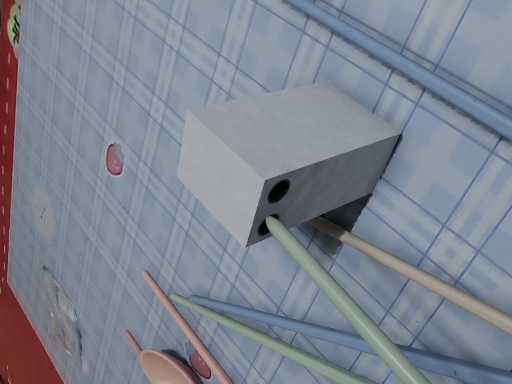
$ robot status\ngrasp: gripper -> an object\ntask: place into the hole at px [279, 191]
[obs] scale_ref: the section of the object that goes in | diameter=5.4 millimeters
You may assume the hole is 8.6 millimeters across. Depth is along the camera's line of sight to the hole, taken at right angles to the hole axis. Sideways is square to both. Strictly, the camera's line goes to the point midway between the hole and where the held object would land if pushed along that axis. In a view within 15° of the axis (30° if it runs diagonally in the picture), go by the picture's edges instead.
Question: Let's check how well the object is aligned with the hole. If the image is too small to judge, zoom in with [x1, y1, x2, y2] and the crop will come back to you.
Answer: [210, 160, 330, 280]
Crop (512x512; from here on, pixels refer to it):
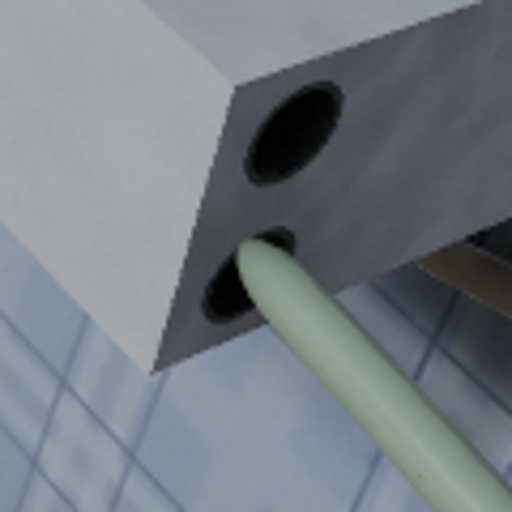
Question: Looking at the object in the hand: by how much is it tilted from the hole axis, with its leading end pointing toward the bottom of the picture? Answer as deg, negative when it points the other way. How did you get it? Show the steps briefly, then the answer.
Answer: Leading end at (242, 243)
20 mm back along its center line: (401, 420)
If it were straight, that would be at (410, 405)
The difference has a component of 17.1 px toward the bottom of the picture
At about 13.18 px/mm, that's 17.1 / 13.18 = 1.3 mm
Its back end leans asin(1.3 / 20) = 4° that way, so its leading end points toward the top of the picture
So: -4
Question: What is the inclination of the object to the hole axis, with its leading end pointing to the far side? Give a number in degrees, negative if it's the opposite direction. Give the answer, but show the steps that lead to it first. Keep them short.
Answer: If it were straight, the object would be seen about 62° from end-on
It's seen about 64° from end-on
Its back end leans 64 - 62 = 2° to the far side, so its leading end points to the near side
So: -2
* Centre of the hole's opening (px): (294, 134)
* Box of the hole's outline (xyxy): [252, 89, 335, 177]
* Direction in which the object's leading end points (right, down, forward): [-0.59, -0.65, 0.48]
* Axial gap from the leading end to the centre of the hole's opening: 1.5 mm
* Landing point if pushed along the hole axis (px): (230, 232)
